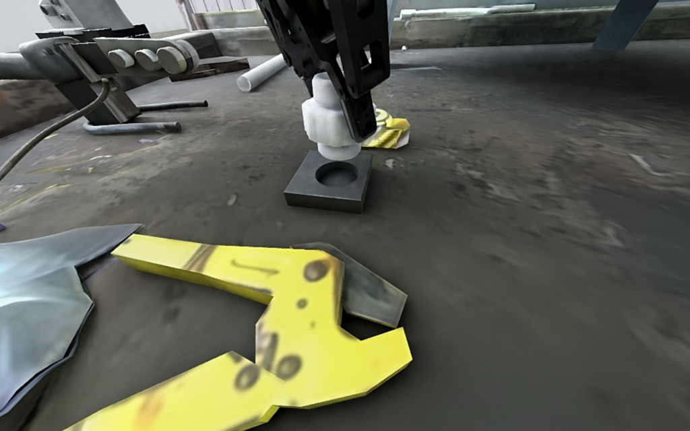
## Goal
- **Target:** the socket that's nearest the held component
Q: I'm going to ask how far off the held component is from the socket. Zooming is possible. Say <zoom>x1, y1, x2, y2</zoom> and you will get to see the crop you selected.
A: <zoom>250, 90, 390, 230</zoom>
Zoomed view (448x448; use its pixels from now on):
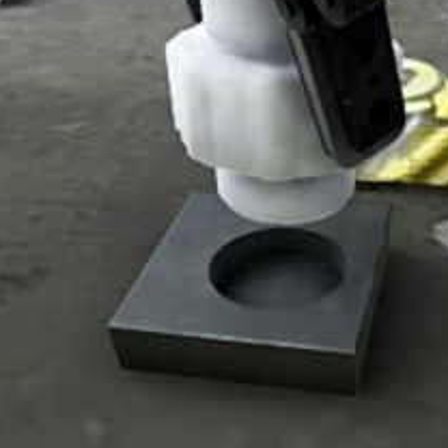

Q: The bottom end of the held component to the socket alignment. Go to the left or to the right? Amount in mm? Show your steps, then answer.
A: Lower end at (286, 193), socket at (277, 265)
Gap along the axis ≈ 17.0 mm
Pushed straight in, it lands at (289, 240)
Its miss has a component of 13.6 px to the right
Scale that way ≈ 3.04 px/mm
Offset = 13.6 / 3.04 = 4.5 mm
So: Left, 4.5 mm

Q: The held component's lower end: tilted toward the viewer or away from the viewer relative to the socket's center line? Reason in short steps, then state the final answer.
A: If it were straight, the held component would be seen about 61° from end-on
It's seen about 64° from end-on
Its tail end leans 64 - 61 = 3° away from the viewer, so its lower end points toward the viewer
So: Toward

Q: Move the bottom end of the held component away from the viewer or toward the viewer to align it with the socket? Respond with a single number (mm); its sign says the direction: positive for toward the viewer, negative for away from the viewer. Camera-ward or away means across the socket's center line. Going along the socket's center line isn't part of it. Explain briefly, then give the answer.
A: Lower end at (286, 193), socket at (277, 265)
Gap along the axis ≈ 17.0 mm
Pushed straight in, it lands at (289, 240)
Its miss has a component of 24.5 px away from the viewer
Scale that way ≈ 1.71 px/mm
Offset = 24.5 / 1.71 = 14.3 mm
So: 14.3

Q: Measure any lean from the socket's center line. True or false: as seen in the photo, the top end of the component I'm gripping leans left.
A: False

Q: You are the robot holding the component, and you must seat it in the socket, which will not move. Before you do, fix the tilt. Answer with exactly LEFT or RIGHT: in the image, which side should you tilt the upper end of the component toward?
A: LEFT

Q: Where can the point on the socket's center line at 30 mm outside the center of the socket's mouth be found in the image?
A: (270, 178)

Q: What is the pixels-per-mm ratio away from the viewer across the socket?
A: 1.8

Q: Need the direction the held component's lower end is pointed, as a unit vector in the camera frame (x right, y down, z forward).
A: [0.00, 0.73, 0.68]

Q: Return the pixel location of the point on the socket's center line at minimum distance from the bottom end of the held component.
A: (273, 218)
